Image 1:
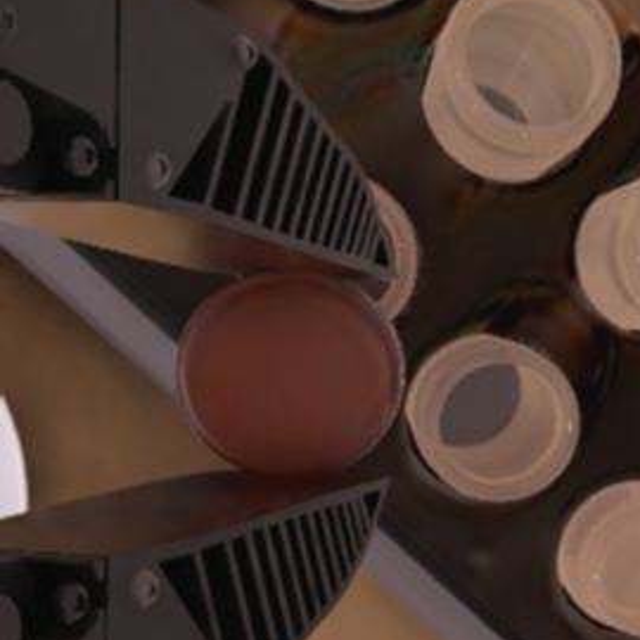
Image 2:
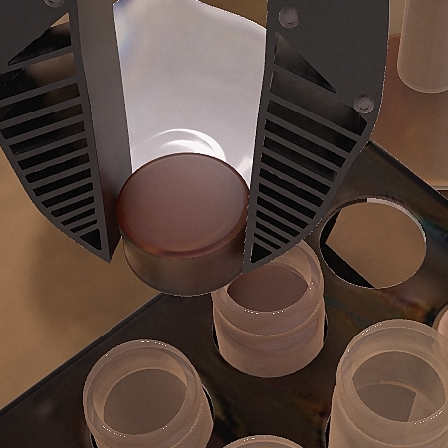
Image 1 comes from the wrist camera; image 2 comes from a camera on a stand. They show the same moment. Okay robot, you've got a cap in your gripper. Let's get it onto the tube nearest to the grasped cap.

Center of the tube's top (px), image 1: (326, 253)
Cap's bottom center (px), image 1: (298, 371)
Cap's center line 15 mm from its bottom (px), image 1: (291, 374)
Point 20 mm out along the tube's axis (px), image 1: (322, 248)
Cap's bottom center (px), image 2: (190, 240)
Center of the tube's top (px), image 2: (266, 271)
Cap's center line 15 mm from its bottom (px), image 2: (184, 202)
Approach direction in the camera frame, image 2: [-0.03, 0.53, 0.85]
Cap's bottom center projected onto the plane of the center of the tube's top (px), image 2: (193, 254)
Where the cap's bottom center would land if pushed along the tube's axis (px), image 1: (300, 369)
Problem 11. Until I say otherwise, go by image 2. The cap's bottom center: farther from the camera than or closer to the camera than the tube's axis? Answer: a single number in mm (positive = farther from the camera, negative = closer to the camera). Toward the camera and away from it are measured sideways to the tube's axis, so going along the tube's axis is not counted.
7
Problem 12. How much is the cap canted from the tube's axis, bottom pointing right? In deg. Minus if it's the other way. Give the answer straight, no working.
-1.1
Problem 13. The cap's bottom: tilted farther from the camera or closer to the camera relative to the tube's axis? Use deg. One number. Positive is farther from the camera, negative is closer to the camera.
-0.4
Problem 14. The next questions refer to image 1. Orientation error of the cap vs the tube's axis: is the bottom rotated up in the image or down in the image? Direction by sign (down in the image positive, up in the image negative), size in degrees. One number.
1.0
